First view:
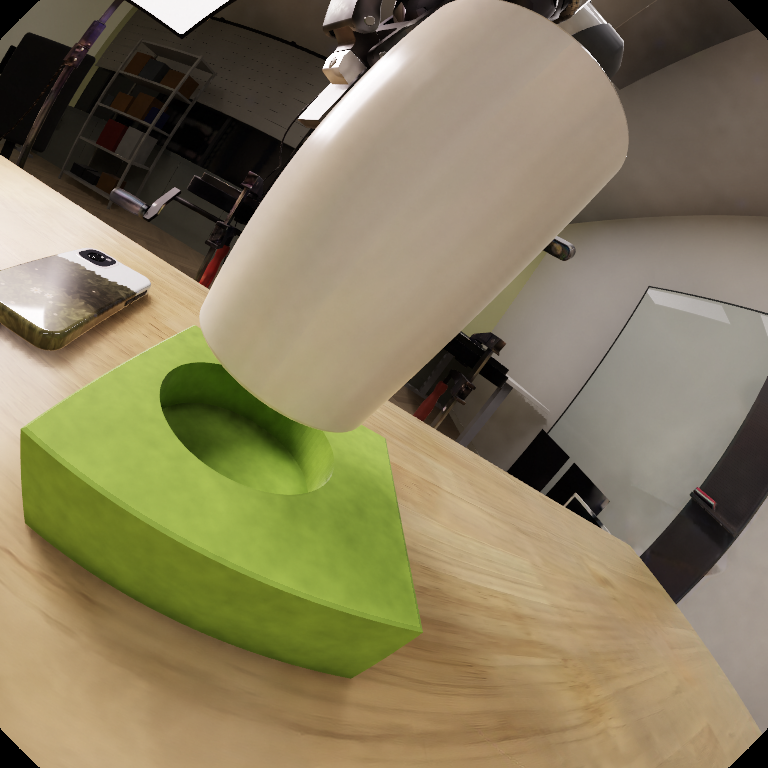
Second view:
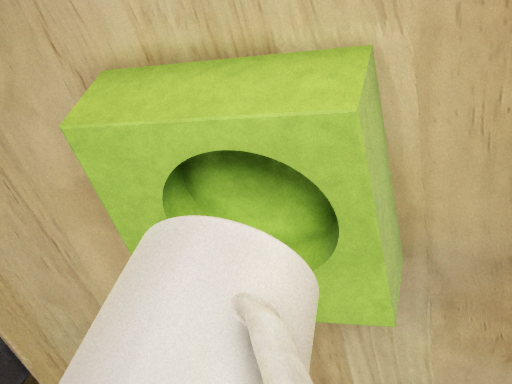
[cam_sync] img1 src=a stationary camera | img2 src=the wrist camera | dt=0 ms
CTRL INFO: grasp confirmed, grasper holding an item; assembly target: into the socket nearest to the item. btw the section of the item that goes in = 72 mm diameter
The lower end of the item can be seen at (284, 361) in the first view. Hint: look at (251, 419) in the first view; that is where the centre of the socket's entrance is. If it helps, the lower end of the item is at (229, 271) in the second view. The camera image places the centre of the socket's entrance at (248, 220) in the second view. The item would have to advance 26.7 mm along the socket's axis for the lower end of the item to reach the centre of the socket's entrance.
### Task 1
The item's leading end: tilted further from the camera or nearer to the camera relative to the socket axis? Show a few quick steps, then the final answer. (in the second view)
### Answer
If it were straight, the item would be seen about 54° from end-on
It's seen about 60° from end-on
Its tail end leans 60 - 54 = 6° further from the camera, so its leading end points nearer to the camera
So: nearer
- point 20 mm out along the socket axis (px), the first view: (275, 376)
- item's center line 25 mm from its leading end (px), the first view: (328, 304)
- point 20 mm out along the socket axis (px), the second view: (234, 258)
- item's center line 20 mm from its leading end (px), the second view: (212, 318)
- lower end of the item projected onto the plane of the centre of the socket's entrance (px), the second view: (247, 220)
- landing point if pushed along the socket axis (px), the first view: (251, 419)
